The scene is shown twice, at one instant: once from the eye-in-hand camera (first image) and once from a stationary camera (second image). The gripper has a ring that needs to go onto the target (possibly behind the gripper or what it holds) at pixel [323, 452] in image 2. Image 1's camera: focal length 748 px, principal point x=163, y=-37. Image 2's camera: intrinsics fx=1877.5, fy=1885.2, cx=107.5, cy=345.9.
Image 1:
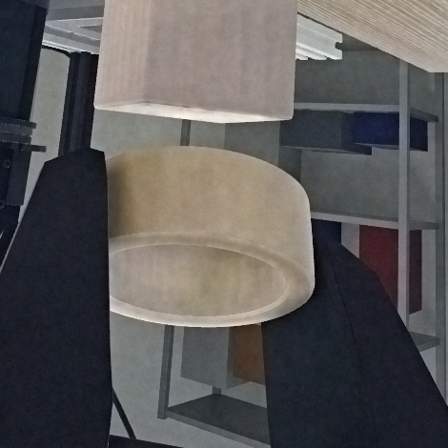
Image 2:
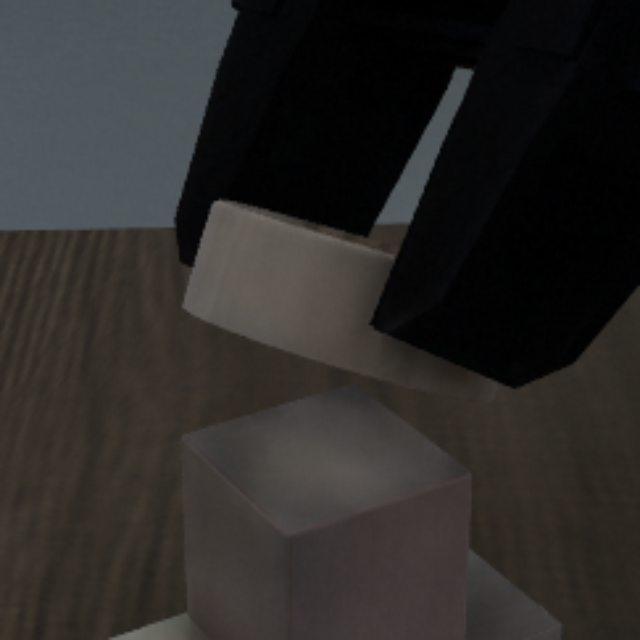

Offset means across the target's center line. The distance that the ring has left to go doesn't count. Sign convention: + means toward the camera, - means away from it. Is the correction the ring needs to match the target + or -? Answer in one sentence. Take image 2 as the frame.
The correction is -.
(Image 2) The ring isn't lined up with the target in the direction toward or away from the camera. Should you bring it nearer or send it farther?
Farther
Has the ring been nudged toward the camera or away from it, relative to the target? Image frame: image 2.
Toward it
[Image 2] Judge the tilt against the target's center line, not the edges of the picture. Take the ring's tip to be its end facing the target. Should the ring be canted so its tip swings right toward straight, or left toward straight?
Right
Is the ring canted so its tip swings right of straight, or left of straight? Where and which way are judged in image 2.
Left
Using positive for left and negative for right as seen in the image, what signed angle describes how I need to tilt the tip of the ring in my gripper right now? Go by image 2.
-17°
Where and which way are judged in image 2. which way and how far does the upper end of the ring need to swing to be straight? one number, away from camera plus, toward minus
-23°
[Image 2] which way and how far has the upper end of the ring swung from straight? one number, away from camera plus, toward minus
+23°
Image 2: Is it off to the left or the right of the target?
right
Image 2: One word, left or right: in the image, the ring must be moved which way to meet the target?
left
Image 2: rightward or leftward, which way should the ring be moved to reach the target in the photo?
leftward
